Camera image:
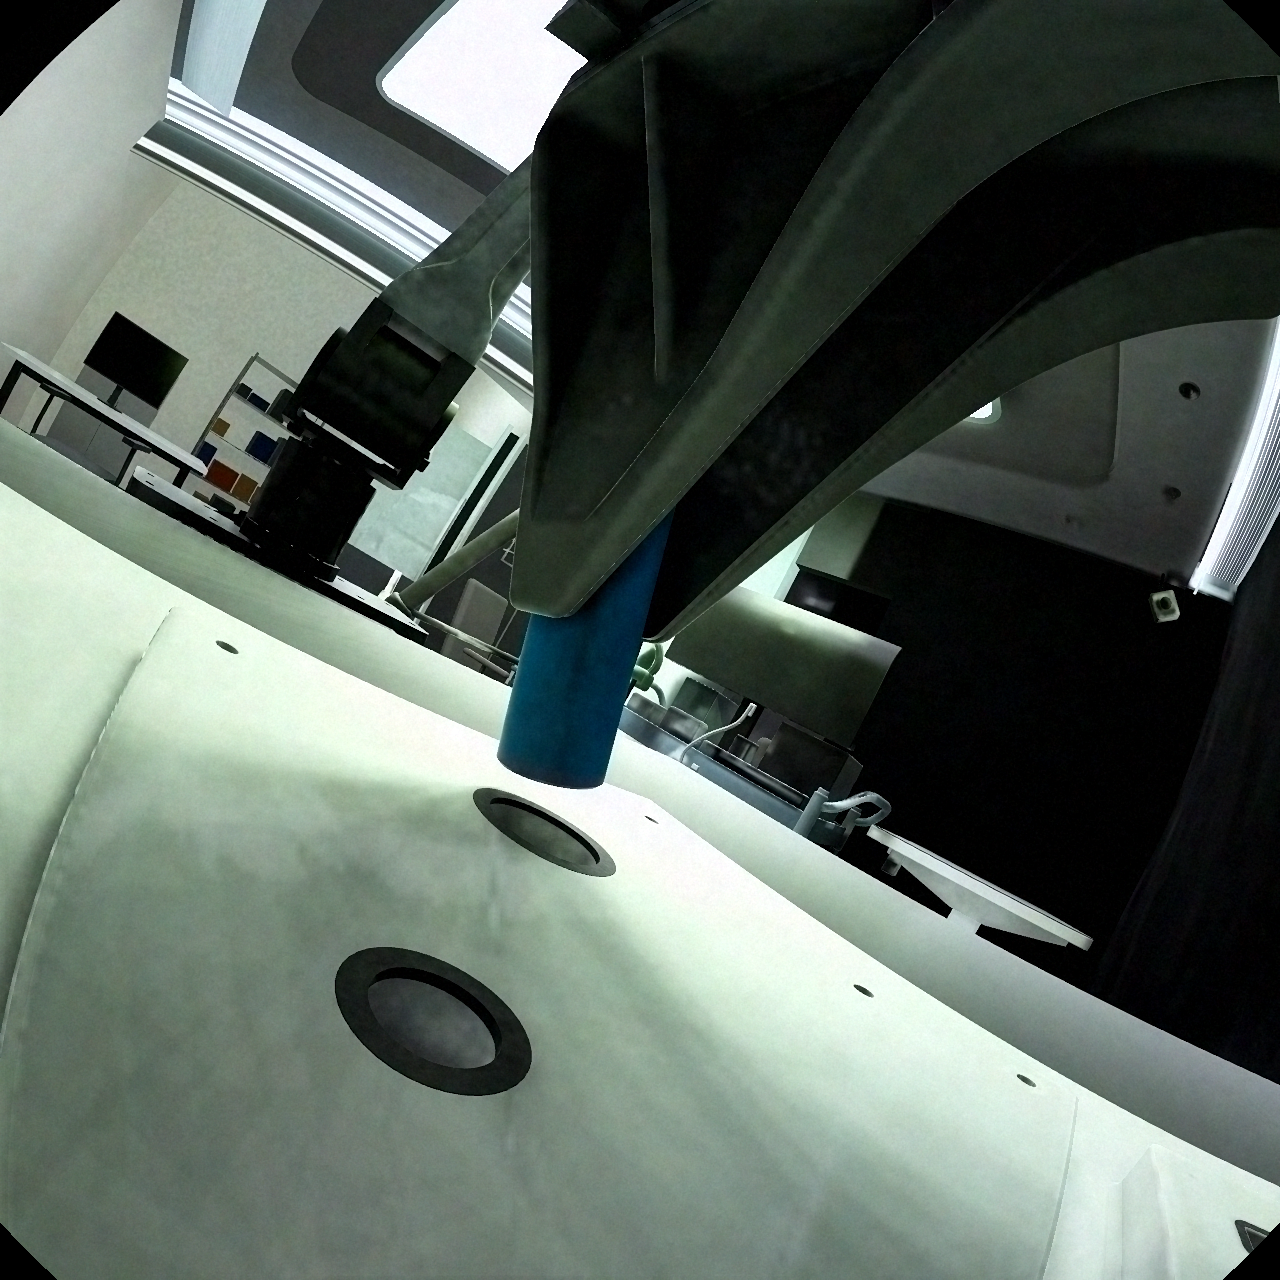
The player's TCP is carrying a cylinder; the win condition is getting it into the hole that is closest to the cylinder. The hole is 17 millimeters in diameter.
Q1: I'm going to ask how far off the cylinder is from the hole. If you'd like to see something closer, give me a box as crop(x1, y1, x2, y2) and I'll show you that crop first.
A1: crop(320, 450, 800, 930)
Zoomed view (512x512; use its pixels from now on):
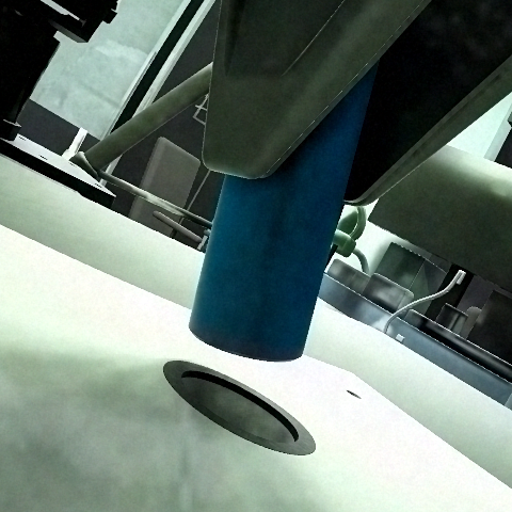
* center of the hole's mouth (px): (240, 405)
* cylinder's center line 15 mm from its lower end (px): (272, 236)
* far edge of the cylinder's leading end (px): (251, 331)
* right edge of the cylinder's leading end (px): (301, 358)
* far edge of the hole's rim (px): (247, 390)
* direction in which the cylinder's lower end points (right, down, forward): [-0.26, 0.97, -0.01]
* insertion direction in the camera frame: [-0.49, 0.87, -0.07]
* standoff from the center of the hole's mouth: 7 mm
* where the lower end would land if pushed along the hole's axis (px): (221, 383)
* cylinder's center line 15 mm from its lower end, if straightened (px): (298, 246)
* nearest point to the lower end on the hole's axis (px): (264, 362)
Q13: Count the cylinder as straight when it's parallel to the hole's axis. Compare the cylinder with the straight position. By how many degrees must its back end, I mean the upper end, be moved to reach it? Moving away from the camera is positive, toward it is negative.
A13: +3.6°
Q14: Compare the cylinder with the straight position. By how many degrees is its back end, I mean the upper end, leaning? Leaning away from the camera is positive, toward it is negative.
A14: -3.6°
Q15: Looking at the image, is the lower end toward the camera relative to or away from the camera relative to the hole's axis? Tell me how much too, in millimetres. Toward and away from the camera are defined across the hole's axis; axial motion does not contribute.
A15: away, 5 mm
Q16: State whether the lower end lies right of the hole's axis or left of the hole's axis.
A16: left
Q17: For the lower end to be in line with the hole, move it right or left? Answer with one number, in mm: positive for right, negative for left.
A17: 4
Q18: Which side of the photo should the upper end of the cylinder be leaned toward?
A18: The right.
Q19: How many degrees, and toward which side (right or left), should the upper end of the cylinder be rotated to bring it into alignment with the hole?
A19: 14.3° to the right
